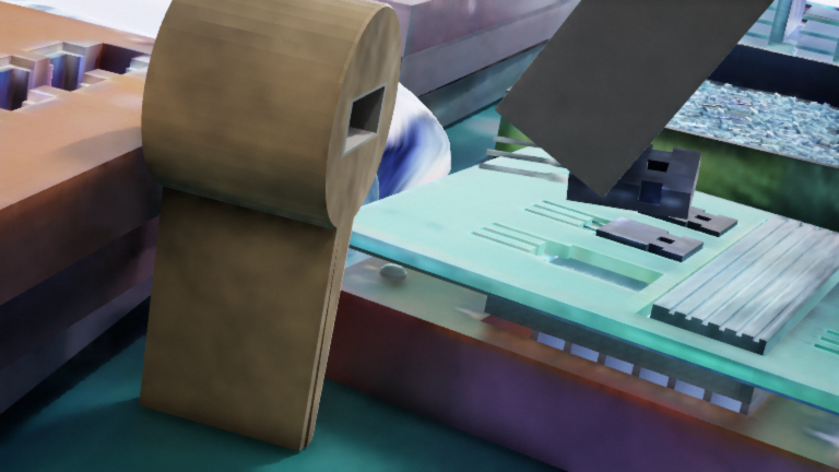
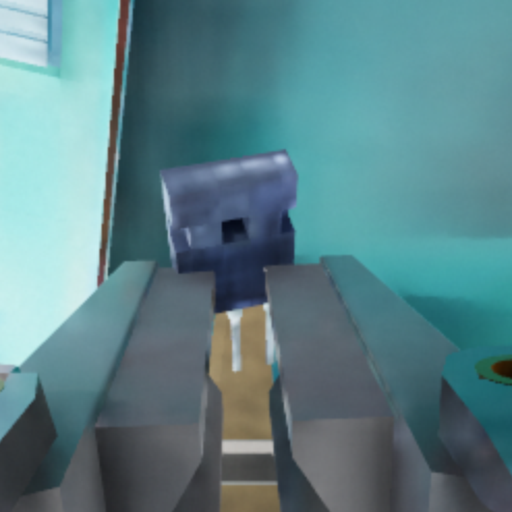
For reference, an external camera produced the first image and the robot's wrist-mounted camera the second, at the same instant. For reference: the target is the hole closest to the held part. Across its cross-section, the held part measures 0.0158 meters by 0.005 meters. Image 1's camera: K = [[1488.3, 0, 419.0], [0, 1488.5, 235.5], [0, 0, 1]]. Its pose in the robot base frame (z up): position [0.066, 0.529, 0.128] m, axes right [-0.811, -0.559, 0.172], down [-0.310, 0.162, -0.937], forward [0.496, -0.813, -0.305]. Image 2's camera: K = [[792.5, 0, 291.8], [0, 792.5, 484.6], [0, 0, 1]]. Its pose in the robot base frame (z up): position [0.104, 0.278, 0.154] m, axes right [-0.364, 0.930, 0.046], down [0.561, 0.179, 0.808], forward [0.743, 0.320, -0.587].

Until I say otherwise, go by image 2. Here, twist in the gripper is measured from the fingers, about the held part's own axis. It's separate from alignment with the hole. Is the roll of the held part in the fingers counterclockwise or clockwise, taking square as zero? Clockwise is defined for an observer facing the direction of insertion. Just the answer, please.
Counterclockwise

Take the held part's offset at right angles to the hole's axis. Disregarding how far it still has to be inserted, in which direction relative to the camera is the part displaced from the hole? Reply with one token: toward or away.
away

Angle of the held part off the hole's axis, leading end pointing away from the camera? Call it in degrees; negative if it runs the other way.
+4

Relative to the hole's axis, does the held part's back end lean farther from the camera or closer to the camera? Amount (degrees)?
Closer, 4 degrees

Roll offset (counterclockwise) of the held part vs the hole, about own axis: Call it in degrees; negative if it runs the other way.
+16

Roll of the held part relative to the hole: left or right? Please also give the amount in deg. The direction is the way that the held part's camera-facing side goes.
Right, 16 degrees

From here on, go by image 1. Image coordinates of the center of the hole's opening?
(365, 118)

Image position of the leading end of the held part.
(486, 151)

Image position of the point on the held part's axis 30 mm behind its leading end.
(656, 178)

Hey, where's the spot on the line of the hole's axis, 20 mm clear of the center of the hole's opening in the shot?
(472, 143)

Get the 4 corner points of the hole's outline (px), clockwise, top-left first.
(352, 102), (385, 85), (376, 133), (344, 153)

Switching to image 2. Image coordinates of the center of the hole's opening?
(238, 461)

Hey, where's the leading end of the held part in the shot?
(237, 370)

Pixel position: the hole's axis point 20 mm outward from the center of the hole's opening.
(235, 385)

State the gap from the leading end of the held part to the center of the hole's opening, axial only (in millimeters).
22.8 mm

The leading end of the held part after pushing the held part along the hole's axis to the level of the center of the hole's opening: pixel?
(240, 458)

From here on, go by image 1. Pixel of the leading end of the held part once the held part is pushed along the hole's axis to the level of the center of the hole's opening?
(364, 122)

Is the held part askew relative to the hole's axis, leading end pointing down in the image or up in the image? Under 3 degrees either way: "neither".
Down
